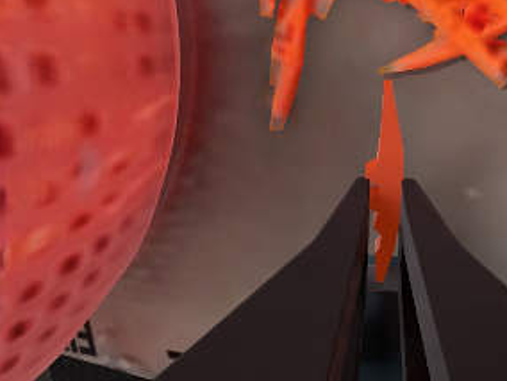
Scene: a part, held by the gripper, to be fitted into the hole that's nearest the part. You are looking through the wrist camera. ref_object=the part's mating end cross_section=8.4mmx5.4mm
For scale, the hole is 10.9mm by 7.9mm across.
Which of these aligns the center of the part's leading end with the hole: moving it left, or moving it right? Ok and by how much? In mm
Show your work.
Leading end at (379, 274), hole at (381, 277)
Gap along the axis ≈ 3.1 mm
Pushed straight in, it lands at (379, 283)
Its miss has a component of 1.2 px left
Scale that way ≈ 4.03 px/mm
Offset = 1.2 / 4.03 = 0.3 mm
=> 0.3 mm right

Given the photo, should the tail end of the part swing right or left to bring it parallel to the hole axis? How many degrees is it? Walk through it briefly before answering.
Leading end at (379, 274)
30 mm back along its center line: (387, 163)
If it were straight, that would be at (385, 174)
The difference has a component of 1.0 px right
At about 4.63 px/mm, that's 1.0 / 4.63 = 0.2 mm
Its tail end leans asin(0.2 / 30) = 0° that way
=> 0°

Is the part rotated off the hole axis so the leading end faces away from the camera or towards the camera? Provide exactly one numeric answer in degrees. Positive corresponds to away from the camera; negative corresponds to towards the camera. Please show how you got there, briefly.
Leading end at (379, 274)
30 mm back along its center line: (387, 163)
If it were straight, that would be at (385, 174)
The difference has a component of 12.5 px away from the camera
At about 2.63 px/mm, that's 12.5 / 2.63 = 4.8 mm
Its tail end leans asin(4.8 / 30) = 9° that way, so its leading end points towards the camera
=> -9

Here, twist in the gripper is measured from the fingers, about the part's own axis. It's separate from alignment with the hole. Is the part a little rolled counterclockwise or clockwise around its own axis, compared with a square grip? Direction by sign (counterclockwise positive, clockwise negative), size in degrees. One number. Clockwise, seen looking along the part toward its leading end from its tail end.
+1

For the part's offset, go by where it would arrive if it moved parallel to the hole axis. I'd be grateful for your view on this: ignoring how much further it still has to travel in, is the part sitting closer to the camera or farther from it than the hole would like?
closer

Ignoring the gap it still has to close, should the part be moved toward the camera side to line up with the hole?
No

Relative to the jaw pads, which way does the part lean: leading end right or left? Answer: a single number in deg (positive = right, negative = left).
-1

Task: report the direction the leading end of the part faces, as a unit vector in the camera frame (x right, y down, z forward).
[-0.06, 0.91, 0.40]

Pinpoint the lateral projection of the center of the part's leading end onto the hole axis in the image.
(381, 269)
